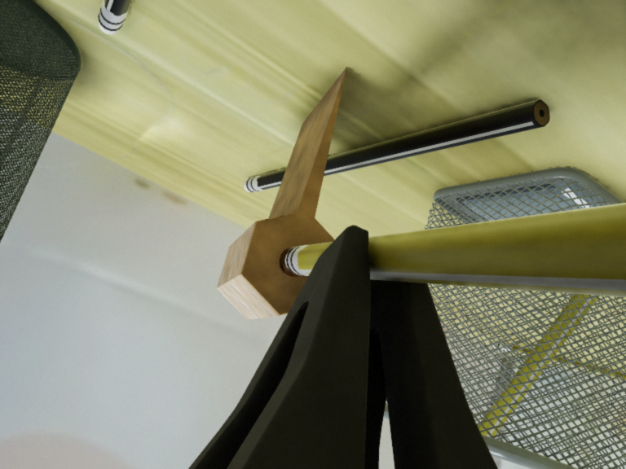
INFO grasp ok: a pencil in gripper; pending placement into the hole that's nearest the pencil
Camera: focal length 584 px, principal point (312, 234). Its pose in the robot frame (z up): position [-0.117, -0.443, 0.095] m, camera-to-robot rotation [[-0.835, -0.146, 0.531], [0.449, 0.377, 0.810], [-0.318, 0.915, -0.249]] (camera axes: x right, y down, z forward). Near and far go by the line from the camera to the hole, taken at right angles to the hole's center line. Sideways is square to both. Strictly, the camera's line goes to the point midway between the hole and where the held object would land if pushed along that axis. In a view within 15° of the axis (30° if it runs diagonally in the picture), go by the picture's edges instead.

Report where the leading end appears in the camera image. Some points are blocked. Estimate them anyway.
(296, 260)
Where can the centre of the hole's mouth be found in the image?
(294, 261)
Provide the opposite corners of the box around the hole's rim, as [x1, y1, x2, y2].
[279, 246, 309, 277]
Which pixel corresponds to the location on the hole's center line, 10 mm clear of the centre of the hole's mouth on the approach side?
(303, 257)
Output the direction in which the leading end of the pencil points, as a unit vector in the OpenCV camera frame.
[-0.25, 0.05, 0.97]
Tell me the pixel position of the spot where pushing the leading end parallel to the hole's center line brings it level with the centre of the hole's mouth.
(294, 261)
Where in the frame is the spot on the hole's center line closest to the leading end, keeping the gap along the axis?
(296, 260)
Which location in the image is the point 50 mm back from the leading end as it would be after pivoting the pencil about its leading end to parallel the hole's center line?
(360, 231)
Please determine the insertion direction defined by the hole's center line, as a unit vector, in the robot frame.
[0.71, 0.70, 0.00]
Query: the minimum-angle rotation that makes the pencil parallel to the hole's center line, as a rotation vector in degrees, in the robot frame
[5, -5, 1]
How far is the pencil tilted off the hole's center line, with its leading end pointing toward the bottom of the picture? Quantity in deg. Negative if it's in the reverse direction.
-5
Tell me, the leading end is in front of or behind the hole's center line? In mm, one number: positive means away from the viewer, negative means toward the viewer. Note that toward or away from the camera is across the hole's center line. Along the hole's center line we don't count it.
0.0
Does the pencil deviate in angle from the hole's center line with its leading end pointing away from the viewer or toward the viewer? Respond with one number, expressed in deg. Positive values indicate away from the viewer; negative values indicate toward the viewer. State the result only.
4
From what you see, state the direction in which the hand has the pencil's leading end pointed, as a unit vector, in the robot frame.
[0.72, 0.69, -0.11]
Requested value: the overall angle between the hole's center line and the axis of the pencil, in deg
7 deg
